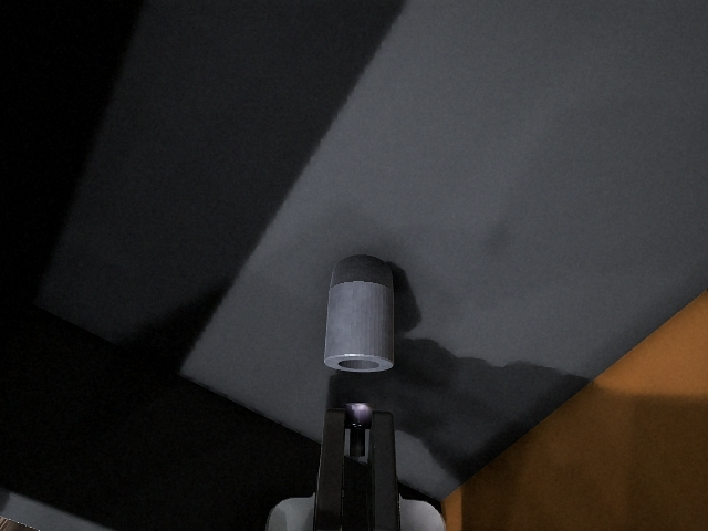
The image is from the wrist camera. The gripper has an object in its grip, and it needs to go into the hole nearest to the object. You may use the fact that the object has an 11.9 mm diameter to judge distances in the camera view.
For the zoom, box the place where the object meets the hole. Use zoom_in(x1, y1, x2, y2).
zoom_in(270, 350, 430, 510)
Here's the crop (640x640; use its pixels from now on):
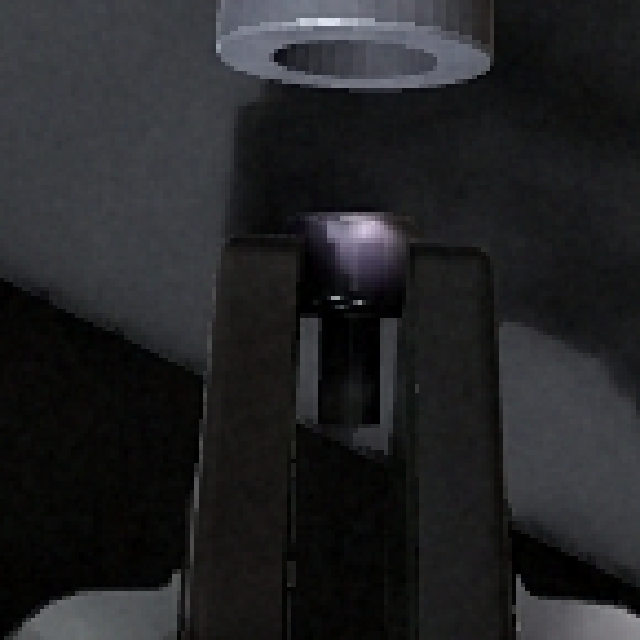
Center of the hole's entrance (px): (354, 60)
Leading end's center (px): (352, 215)
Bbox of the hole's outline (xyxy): [270, 40, 438, 78]
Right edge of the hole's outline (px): (438, 63)
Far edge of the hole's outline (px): (354, 78)
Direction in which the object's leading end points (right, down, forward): [0.02, -0.93, 0.36]
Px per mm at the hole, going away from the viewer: 2.6
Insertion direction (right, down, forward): [0.04, -0.90, 0.43]
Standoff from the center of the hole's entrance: 12.4 mm
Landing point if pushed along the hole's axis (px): (357, 66)

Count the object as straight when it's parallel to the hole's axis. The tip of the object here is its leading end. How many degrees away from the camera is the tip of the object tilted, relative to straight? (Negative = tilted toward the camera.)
-4°

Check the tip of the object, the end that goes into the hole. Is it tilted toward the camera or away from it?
Toward the camera
